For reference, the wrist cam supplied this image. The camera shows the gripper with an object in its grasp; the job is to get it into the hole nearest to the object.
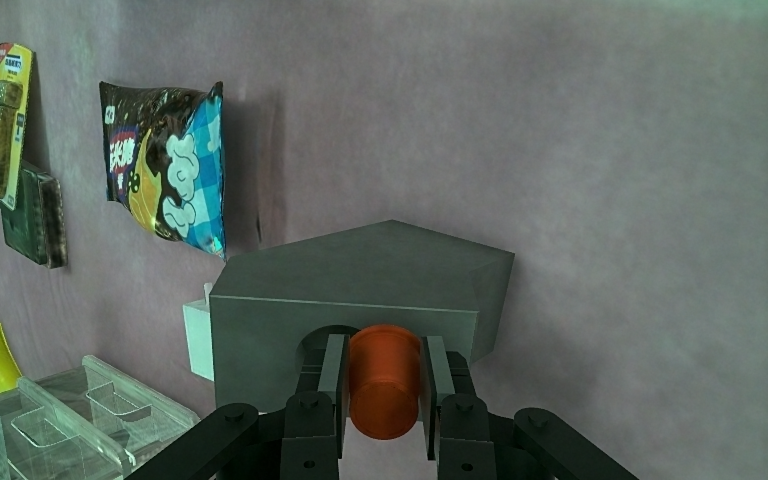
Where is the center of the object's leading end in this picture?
[384, 363]
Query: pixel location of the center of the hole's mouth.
[338, 362]
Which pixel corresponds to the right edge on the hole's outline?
[383, 365]
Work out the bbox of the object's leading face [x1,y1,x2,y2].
[340, 323, 428, 401]
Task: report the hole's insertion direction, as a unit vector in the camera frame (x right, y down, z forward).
[0.00, -0.41, 0.91]
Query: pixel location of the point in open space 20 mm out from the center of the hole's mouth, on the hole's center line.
[334, 398]
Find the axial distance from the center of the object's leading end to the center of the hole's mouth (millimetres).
7.0 mm
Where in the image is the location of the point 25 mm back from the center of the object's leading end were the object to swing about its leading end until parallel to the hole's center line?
[384, 411]
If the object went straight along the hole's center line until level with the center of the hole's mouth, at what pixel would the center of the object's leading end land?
[384, 351]
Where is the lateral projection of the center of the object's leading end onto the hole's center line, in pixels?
[337, 374]
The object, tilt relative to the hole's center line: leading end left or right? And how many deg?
Right, 1°
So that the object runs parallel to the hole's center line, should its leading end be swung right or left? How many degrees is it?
Left, 1°
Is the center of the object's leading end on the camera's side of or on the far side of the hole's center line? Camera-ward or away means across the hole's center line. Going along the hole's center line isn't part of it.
Camera's side
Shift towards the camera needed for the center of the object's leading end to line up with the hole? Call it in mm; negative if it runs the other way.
-6.2
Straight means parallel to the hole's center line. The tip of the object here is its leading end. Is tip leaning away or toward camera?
away
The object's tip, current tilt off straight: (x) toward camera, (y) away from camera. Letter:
y
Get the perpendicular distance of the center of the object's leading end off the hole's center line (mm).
17.6 mm
